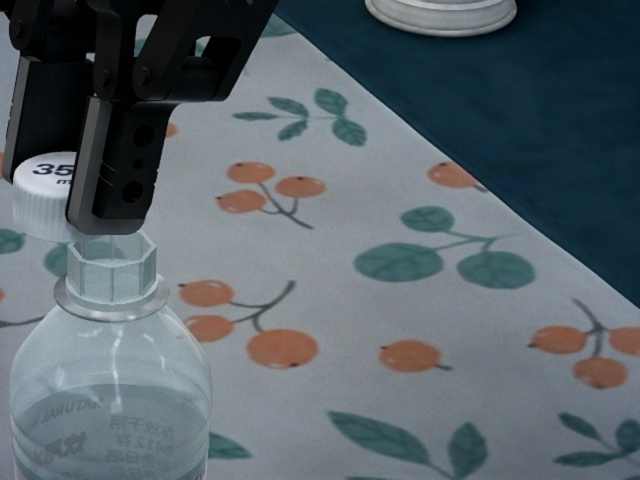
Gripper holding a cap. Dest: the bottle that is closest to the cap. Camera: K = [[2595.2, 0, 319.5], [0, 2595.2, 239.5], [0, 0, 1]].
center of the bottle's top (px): [111, 245]
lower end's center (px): [66, 219]
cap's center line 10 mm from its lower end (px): [66, 187]
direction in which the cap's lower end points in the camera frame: [-0.04, 0.89, 0.45]
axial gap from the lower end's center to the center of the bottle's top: 3 mm
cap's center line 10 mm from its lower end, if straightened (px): [66, 187]

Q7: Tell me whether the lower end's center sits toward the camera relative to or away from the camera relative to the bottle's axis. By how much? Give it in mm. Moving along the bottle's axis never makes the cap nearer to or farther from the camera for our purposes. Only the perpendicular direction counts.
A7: 10 mm away

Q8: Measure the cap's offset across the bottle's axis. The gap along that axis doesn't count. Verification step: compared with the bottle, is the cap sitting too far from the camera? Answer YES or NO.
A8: YES

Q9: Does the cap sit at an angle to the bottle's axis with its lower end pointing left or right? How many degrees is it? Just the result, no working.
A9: 0°

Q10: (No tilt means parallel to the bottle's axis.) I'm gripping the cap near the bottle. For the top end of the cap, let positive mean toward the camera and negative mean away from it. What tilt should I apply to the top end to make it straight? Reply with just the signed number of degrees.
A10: 2

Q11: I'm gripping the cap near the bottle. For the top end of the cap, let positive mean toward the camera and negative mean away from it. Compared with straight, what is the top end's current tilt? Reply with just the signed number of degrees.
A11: -2

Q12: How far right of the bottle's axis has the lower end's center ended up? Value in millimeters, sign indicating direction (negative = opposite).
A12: -13

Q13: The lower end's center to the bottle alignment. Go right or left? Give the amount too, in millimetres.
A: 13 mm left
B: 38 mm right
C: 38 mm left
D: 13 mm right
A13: D
